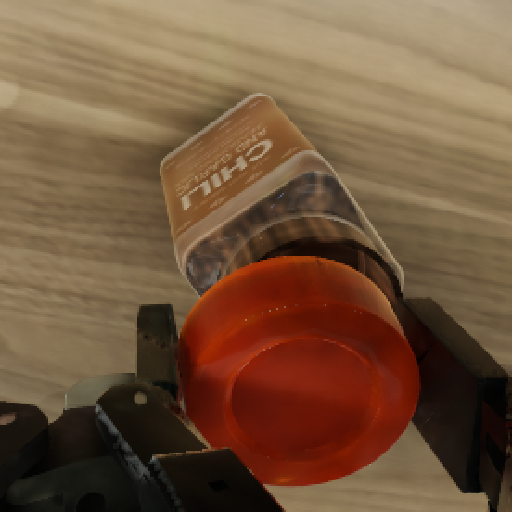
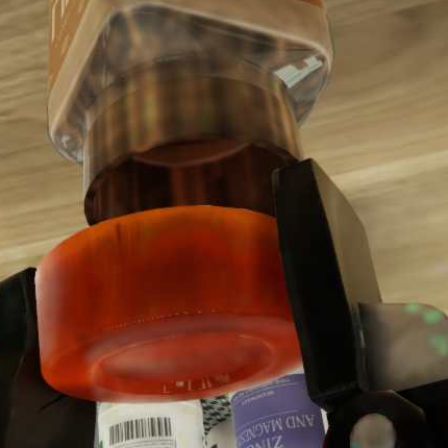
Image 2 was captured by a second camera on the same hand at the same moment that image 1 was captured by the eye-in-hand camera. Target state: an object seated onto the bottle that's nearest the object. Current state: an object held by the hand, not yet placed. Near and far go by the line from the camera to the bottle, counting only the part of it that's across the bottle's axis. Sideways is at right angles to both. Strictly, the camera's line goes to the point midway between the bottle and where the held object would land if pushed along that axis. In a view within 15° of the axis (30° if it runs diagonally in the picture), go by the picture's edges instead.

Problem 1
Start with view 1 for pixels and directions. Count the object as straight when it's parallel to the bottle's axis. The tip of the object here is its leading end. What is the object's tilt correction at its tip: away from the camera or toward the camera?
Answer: The tip needs 5° away from the camera.
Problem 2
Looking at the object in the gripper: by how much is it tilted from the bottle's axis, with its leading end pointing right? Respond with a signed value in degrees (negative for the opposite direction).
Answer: +4
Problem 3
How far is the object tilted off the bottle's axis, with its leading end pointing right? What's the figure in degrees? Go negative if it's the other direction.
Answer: +4
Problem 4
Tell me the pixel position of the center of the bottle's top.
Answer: (315, 317)
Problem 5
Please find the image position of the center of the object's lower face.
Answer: (286, 350)
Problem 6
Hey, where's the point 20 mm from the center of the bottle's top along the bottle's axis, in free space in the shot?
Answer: (340, 366)
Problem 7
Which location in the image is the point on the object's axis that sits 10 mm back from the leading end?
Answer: (295, 381)
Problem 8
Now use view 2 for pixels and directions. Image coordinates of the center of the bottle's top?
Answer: (197, 205)
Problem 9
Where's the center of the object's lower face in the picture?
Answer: (171, 271)
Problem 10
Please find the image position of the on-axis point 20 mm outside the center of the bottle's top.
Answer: (209, 315)
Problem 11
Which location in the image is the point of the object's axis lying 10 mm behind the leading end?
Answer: (178, 328)
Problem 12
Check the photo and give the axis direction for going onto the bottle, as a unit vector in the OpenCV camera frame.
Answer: [-0.06, -0.82, 0.57]
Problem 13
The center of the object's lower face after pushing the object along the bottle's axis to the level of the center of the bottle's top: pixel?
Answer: (167, 229)
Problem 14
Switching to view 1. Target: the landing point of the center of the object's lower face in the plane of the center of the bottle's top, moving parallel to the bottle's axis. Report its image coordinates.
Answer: (278, 331)
